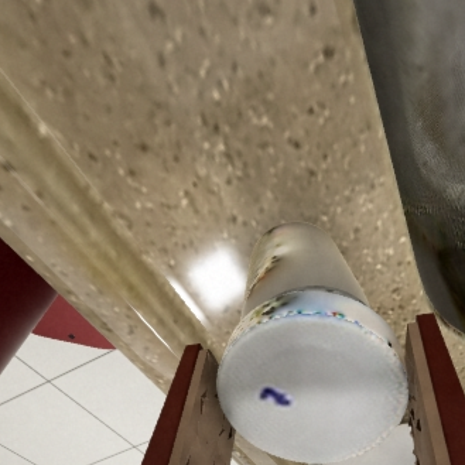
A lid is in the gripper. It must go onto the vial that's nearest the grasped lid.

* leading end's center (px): [313, 374]
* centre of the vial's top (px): [310, 350]
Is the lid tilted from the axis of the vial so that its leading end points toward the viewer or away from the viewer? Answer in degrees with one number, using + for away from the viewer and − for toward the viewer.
7
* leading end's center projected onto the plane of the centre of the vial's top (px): [306, 339]
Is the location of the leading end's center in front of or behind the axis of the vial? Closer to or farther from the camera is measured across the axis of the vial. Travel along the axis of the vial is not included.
in front
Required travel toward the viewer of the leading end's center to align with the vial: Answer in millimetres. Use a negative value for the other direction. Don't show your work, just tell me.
-4.2
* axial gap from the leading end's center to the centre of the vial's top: 14.6 mm
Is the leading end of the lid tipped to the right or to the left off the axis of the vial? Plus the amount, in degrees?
9 degrees right
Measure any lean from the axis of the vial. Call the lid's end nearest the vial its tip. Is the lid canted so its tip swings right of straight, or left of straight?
Right
